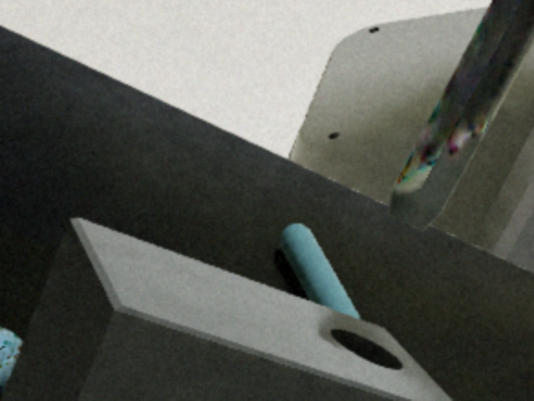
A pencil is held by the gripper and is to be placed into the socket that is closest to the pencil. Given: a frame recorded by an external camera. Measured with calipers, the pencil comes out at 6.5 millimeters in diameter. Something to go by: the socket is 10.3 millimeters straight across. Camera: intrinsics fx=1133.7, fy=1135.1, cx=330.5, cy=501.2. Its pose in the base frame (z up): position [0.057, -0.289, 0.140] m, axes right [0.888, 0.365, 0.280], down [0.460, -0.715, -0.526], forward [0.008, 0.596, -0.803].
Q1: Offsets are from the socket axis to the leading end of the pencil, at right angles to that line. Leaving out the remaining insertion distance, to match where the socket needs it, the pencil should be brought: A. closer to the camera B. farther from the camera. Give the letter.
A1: B

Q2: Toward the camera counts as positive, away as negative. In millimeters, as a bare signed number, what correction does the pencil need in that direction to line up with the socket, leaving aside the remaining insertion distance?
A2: -4.4

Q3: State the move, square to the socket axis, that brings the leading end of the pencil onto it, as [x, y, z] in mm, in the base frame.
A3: [2.6, 3.8, -2.4]

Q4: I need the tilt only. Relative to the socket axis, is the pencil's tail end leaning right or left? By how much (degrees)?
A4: 2 degrees right

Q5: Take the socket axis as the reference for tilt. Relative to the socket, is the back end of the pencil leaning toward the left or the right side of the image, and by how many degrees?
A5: Toward the right side, 2 degrees

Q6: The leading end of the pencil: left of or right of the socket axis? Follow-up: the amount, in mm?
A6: 2.8 mm left

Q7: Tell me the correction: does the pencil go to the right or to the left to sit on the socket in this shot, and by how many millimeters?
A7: To the right, 2.8 millimeters

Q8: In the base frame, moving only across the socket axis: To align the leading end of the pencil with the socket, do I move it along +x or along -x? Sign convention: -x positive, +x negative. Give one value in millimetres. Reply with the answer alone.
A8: -2.6

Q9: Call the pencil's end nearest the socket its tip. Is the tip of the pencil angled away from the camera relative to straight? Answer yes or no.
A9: no

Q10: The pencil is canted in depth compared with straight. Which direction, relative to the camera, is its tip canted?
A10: Toward the camera

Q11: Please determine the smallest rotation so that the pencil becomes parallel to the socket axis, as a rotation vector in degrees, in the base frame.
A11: [8, -1, 1]
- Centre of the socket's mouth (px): [366, 349]
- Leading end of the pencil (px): [404, 223]
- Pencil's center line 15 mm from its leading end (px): [468, 105]
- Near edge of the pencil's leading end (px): [404, 222]
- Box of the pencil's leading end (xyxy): [384, 211, 424, 234]
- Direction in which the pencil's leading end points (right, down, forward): [-0.47, 0.85, 0.23]
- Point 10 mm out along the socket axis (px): [402, 278]

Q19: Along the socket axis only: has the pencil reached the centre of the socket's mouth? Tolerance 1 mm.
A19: No
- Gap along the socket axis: 16.7 mm
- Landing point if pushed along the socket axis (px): [343, 346]
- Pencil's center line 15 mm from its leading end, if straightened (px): [464, 102]
